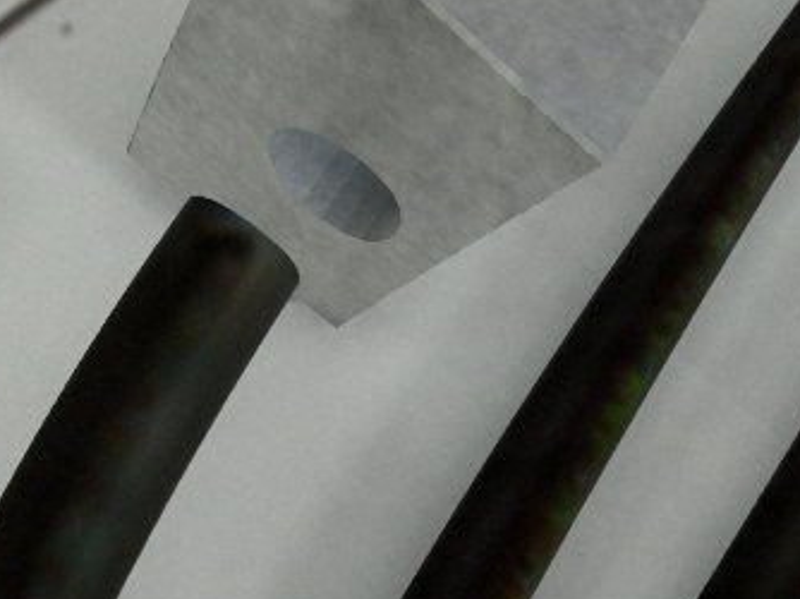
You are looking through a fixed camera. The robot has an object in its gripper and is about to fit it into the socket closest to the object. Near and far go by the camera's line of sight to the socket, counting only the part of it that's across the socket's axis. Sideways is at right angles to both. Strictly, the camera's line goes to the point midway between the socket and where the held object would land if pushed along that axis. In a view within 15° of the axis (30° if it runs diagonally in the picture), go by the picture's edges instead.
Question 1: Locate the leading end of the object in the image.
(245, 243)
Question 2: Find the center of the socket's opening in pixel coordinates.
(334, 186)
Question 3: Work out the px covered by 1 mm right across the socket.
7.4
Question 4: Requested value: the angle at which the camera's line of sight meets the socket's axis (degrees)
65 deg
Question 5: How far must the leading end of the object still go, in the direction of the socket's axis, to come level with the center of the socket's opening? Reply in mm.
15.7 mm
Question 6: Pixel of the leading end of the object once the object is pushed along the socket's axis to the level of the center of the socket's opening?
(312, 150)
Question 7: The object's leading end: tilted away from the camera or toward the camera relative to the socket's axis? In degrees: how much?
Toward, 5 deg
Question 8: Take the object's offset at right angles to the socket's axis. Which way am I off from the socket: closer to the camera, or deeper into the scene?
Closer to the camera.
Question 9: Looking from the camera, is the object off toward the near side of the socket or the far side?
Near side
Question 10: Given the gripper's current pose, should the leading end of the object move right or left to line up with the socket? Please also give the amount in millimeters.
Right, 5.2 mm
